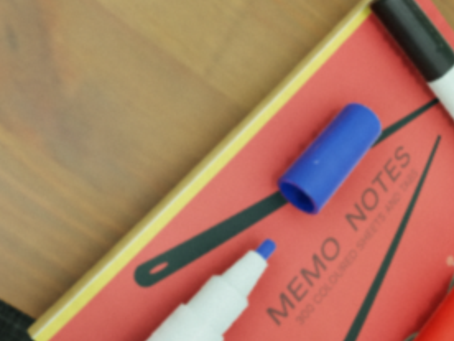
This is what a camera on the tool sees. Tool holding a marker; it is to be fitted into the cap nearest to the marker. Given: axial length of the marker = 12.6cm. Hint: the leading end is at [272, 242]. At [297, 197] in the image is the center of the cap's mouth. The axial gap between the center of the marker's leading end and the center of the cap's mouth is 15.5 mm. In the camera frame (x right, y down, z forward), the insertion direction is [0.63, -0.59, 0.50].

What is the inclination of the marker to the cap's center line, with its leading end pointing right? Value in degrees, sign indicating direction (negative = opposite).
-1
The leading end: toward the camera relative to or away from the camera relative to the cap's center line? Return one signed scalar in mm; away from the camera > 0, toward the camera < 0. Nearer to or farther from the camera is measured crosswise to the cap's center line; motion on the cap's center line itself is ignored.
-1.8
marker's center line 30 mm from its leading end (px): [199, 324]
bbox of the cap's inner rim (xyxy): [280, 181, 314, 211]
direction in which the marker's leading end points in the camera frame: [0.62, -0.59, 0.51]
